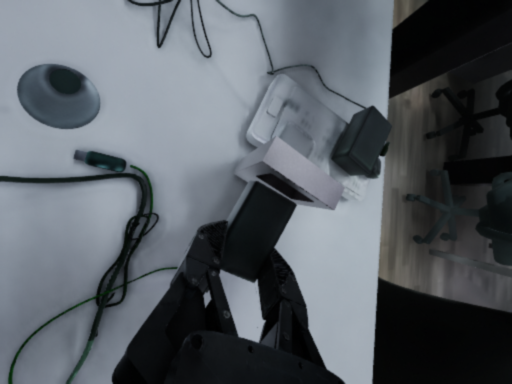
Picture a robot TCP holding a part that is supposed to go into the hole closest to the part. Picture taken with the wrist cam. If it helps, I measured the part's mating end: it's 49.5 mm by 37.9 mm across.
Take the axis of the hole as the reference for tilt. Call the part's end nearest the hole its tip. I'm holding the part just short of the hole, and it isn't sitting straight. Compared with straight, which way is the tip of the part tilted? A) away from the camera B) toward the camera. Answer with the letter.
B
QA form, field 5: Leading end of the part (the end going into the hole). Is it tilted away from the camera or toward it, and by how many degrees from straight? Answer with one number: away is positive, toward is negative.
-6°
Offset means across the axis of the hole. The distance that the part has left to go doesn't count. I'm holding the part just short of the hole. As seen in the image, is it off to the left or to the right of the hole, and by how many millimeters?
To the left, 9 mm
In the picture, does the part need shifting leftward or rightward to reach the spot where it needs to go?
It needs shifting rightward.
